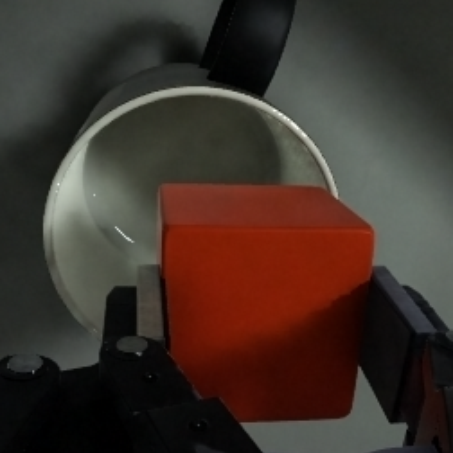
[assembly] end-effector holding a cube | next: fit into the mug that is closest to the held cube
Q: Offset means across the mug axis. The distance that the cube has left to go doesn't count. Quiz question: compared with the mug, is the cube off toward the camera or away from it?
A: Away from it

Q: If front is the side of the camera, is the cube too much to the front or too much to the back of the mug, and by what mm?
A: Too much to the back, 11.0 mm.

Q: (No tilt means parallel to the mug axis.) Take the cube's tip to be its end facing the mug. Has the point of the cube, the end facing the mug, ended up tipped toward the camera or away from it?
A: Away from it

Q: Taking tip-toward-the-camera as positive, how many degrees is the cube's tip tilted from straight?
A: -4 degrees

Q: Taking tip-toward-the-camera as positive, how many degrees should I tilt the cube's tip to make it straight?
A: 4 degrees

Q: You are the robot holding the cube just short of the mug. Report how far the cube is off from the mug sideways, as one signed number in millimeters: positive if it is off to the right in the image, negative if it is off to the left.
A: +10.3 mm

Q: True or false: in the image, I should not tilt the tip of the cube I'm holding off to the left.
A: True

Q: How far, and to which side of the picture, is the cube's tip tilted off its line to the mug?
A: 2° to the left
